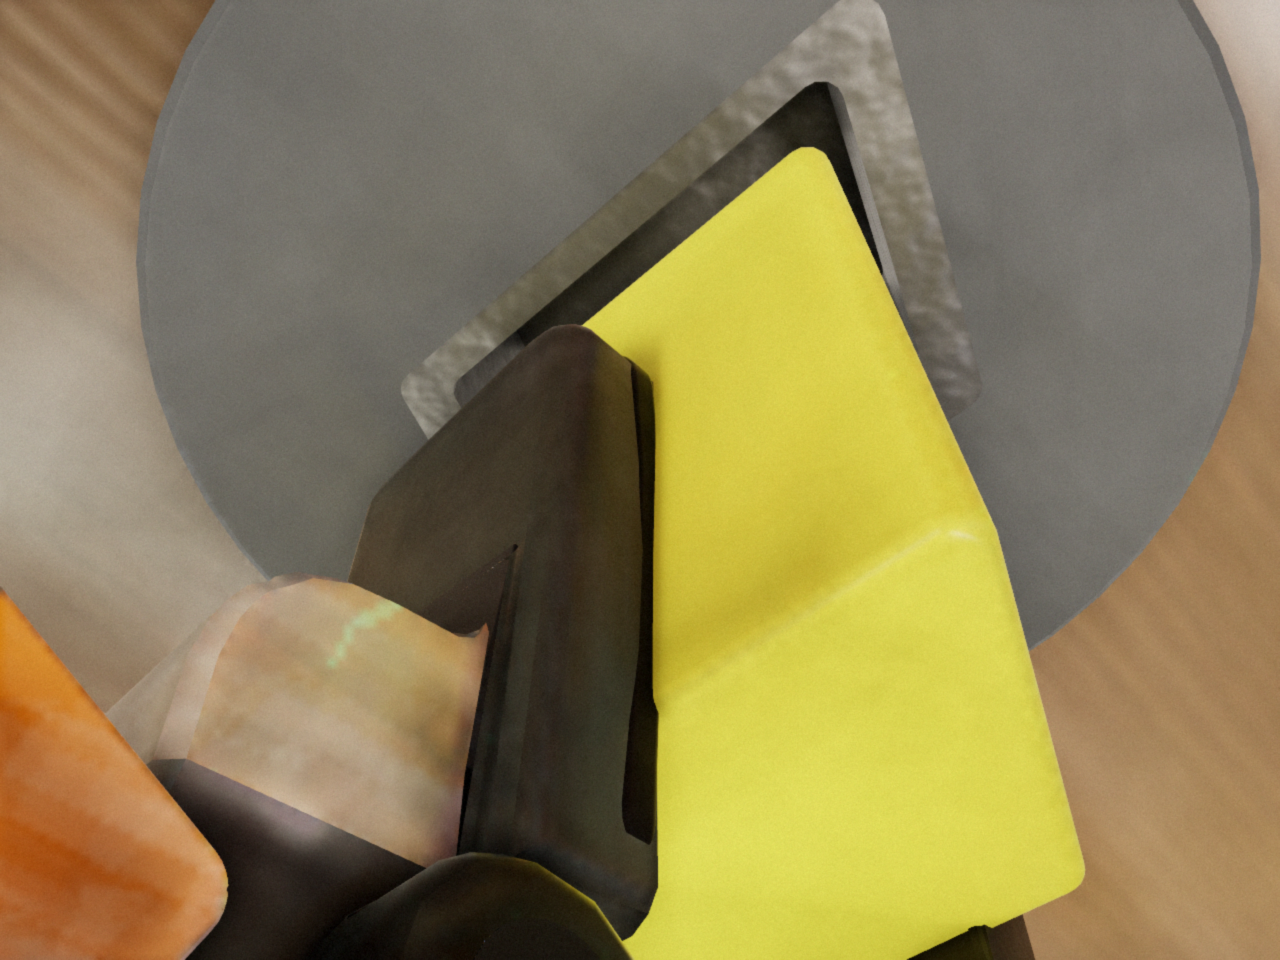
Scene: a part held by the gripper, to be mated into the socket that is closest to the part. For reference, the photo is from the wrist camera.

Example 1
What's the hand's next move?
Tilt the part's tail end 3 degrees left and 2 degrees to the near side, pivoting on its leading end. Move the part 1.9 mm right. Then guide it straight in.
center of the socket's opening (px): [690, 394]
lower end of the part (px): [669, 452]
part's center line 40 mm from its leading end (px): [712, 901]
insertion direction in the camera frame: [0.02, -0.57, 0.82]
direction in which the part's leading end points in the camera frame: [-0.03, -0.61, 0.79]
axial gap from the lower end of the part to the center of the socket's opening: 8.3 mm
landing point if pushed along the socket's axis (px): [669, 399]
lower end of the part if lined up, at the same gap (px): [693, 446]
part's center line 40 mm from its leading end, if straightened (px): [674, 883]
